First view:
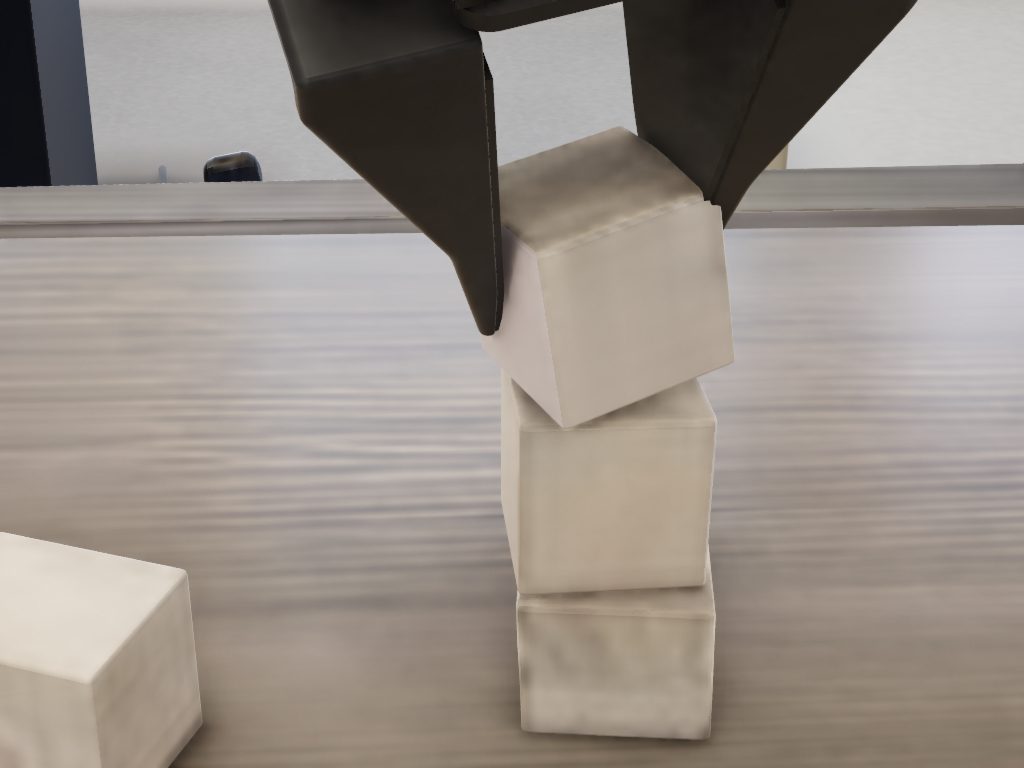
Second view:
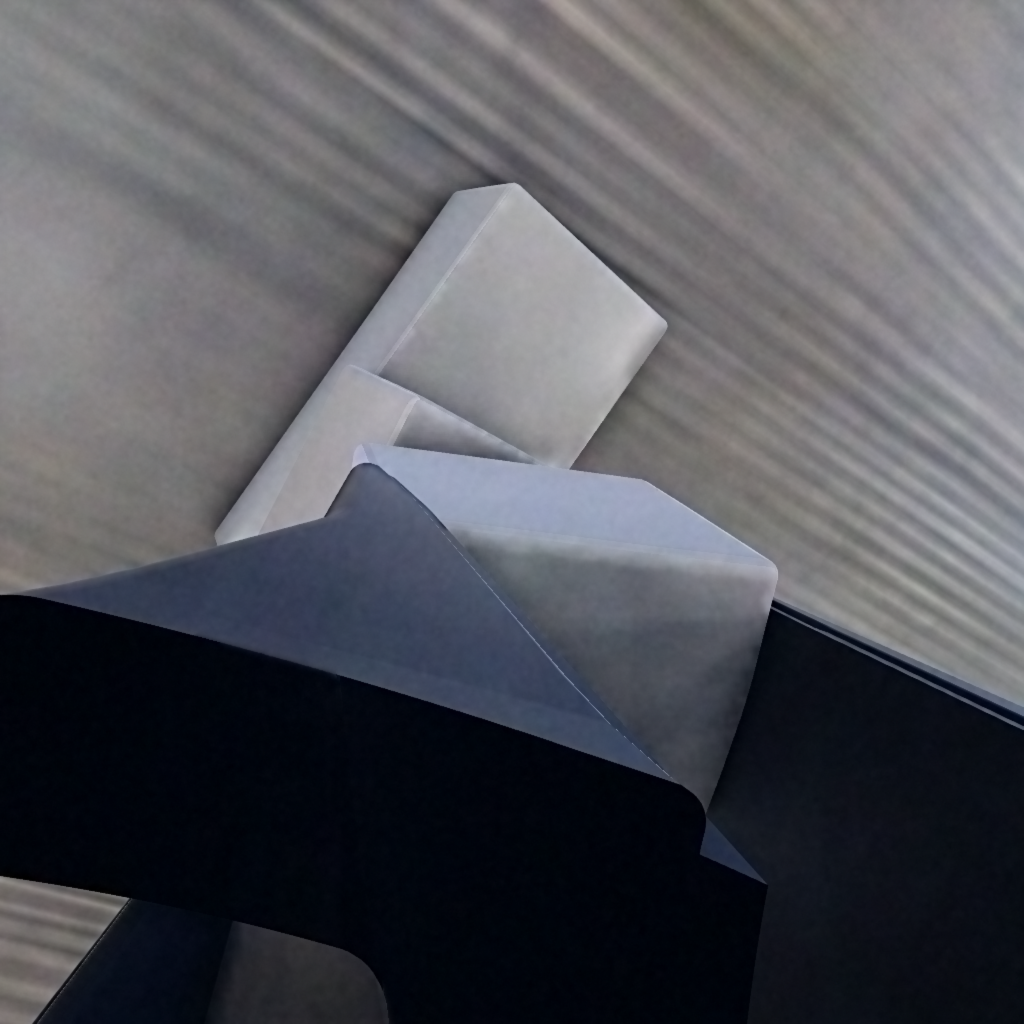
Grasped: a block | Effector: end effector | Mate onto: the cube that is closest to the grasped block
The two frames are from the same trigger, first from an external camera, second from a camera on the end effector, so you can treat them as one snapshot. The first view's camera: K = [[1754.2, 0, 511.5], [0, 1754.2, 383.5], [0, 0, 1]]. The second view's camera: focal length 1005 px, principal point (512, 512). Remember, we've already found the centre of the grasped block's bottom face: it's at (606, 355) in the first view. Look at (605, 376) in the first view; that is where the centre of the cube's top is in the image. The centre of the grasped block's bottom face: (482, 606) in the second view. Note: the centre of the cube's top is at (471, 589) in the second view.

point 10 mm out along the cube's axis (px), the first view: (607, 316)
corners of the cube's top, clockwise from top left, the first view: (500, 337), (683, 331), (719, 419), (518, 426)
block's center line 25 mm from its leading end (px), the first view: (585, 206)
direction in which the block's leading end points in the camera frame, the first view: [0.14, 0.84, 0.52]
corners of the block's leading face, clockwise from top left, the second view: (355, 437), (651, 480), (592, 754), (310, 734)
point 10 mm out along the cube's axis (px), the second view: (508, 624)
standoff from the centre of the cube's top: 3.9 mm
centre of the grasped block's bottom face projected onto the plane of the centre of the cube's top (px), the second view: (468, 593)
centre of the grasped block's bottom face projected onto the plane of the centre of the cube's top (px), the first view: (605, 378)

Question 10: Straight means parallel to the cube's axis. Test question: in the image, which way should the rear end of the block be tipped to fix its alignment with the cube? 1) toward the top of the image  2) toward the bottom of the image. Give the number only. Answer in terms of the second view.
2

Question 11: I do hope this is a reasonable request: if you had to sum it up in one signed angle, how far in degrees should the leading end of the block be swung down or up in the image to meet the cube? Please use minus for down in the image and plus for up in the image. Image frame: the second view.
+2°

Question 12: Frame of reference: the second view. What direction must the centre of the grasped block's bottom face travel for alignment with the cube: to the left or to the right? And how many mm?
right, 0.3 mm

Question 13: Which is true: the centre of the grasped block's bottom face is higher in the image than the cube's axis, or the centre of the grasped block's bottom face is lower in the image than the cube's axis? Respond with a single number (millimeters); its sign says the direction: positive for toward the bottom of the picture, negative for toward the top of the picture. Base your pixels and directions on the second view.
0.4

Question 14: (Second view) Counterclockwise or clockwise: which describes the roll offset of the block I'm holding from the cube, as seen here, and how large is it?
Counterclockwise, 20°.

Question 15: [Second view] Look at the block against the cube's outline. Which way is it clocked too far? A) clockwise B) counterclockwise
B

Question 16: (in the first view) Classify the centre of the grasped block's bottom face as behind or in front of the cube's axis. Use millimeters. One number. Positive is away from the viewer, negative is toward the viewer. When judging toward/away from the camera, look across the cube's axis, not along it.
-0.5
